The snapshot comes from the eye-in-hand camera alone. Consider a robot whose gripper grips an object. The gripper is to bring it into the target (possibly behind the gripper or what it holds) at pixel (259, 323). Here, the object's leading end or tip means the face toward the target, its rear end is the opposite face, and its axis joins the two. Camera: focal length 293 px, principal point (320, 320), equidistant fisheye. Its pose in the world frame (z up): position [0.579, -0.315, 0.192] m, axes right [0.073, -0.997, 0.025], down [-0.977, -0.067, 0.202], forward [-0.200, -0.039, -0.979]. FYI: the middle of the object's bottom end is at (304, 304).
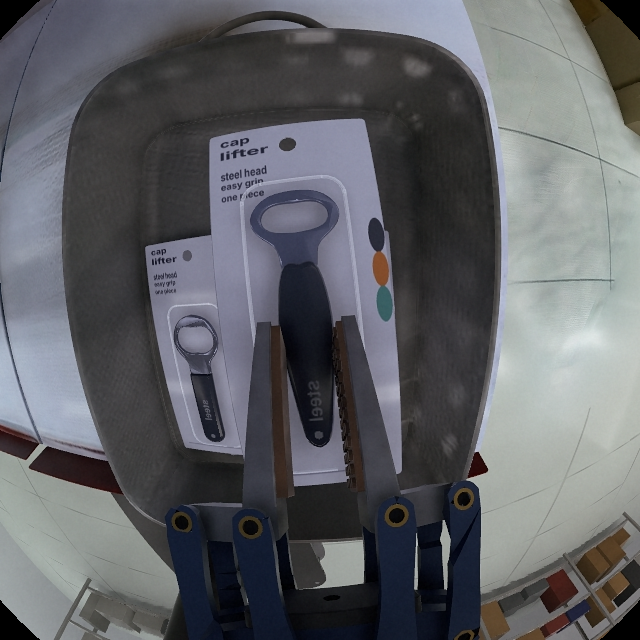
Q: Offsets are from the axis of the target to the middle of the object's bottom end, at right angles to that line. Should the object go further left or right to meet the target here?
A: left

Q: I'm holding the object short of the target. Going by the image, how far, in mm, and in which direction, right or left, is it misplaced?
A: 20 mm, right

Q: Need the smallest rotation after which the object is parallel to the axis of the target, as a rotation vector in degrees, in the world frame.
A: [2, -8, 0]

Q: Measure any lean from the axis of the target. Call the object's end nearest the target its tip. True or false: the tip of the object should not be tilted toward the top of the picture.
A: False

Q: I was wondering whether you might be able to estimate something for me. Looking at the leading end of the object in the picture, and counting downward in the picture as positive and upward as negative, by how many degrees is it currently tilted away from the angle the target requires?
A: +8°

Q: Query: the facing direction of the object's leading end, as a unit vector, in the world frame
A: [-0.14, -0.03, -0.99]

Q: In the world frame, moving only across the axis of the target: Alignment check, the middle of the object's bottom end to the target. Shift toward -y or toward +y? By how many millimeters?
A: 19 mm +y

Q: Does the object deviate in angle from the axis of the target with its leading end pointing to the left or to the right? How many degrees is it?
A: 1 deg right

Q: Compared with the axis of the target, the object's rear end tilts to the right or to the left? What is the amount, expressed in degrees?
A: 1 deg left

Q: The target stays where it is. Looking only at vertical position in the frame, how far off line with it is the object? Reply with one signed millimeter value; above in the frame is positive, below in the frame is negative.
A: +10 mm

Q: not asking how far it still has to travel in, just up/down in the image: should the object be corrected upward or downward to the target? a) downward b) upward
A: a

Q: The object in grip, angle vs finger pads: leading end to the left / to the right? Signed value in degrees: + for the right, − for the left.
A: +2

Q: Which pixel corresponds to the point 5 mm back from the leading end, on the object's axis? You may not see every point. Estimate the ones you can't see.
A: (303, 304)

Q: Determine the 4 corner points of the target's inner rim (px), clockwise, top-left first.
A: (84, 87), (468, 53), (446, 523), (140, 520)

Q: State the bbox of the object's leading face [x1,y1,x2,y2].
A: [210, 119, 401, 486]

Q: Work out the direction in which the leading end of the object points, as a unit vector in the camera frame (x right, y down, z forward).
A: [-0.01, -0.06, 1.00]

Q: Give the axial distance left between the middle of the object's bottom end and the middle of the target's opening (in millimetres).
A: 14

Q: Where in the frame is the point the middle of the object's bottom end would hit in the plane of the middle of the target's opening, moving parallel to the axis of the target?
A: (305, 299)
